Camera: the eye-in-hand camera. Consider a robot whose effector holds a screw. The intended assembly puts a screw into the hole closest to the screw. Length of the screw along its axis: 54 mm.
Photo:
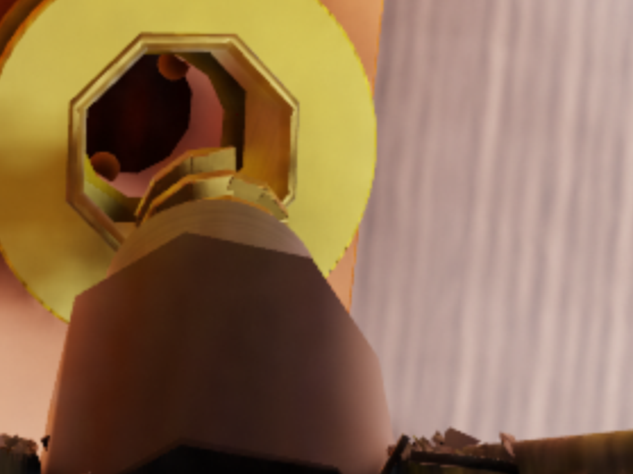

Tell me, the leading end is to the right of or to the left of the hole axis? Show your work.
Leading end at x=211, y=212, hole at x=184, y=151
Gap along the axis ≈ 4.2 mm
Pushed straight in, it lands at x=199, y=202
Its miss has a component of 14.9 px right
Scale that way ≈ 11.74 px/mm
Offset = 14.9 / 11.74 = 1.3 mm
Final answer: right

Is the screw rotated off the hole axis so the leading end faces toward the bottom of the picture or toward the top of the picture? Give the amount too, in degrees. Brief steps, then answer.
Leading end at x=211, y=212
30 mm back along its center line: x=213, y=400
If it were straight, that would be at x=325, y=303
The difference has a component of 94.6 px toward the bottom of the picture
At about 15.2 px/mm, that's 94.6 / 15.2 = 6.2 mm
Its back end leans asin(6.2 / 30) = 12° that way, so its leading end points toward the top of the picture
Final answer: up, 12°

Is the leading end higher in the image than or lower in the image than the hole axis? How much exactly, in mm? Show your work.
Leading end at x=211, y=212, hole at x=184, y=151
Gap along the axis ≈ 4.2 mm
Pushed straight in, it lands at x=199, y=202
Its miss has a component of 51.4 px toward the bottom of the picture
Scale that way ≈ 12.0 px/mm
Offset = 51.4 / 12.0 = 4.3 mm
Final answer: lower, 4.3 mm

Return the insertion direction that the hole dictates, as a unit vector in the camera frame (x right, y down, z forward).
[-0.27, -0.02, 0.96]

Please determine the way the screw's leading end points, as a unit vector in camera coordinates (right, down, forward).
[-0.03, -0.23, 0.97]

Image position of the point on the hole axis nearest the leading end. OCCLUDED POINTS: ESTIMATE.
x=196, y=160

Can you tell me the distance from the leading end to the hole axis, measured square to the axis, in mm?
4.5 mm
